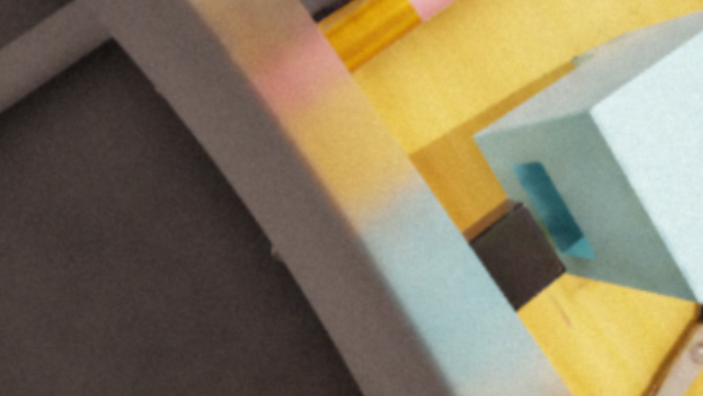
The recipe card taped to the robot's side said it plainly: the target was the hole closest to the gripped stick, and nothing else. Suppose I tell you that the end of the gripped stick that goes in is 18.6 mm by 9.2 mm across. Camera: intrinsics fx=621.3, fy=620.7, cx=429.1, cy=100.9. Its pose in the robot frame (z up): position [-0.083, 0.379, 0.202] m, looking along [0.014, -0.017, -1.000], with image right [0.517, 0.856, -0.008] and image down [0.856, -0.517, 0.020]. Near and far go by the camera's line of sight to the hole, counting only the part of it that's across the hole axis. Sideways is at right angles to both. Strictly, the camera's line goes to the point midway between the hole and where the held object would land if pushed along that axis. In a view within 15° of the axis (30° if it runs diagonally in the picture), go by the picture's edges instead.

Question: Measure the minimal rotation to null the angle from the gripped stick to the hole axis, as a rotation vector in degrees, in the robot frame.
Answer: [-10, -1, -3]

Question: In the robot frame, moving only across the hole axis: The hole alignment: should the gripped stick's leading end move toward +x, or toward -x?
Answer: -x

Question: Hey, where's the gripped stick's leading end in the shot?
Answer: x=538, y=232

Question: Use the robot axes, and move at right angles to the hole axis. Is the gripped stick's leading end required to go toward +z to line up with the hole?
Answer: Yes

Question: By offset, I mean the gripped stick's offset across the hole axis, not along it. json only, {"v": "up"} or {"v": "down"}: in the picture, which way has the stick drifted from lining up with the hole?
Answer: {"v": "down"}

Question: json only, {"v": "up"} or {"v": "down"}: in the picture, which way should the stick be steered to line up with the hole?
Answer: {"v": "up"}

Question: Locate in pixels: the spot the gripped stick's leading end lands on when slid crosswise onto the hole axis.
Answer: x=538, y=220

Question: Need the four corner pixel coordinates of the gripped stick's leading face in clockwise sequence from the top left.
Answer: x=509, y=196, x=523, y=201, x=569, y=270, x=552, y=261

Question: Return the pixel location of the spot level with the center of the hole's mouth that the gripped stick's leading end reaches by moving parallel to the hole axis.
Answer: x=550, y=222

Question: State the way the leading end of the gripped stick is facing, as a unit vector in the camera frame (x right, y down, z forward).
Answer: [0.81, -0.56, 0.18]

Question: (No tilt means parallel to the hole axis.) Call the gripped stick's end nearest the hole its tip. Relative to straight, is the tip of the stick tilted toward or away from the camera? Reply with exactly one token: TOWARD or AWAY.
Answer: TOWARD

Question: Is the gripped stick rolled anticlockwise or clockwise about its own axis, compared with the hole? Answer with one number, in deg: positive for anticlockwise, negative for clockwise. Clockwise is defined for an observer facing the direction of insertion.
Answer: -1

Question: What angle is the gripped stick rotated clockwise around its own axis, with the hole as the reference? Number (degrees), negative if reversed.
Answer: +1

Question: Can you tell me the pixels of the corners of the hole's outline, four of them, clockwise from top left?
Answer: x=509, y=164, x=540, y=161, x=598, y=259, x=561, y=253

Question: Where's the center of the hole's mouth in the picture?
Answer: x=551, y=210

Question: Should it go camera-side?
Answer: Yes.

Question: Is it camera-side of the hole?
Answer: No.

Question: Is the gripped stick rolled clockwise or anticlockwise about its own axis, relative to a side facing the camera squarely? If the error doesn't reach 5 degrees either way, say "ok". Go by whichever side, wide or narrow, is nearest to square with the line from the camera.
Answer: Clockwise

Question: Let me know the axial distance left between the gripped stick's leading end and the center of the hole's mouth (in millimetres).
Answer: 3.8 mm

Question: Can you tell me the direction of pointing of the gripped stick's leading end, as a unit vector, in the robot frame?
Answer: [-0.05, 0.98, -0.20]
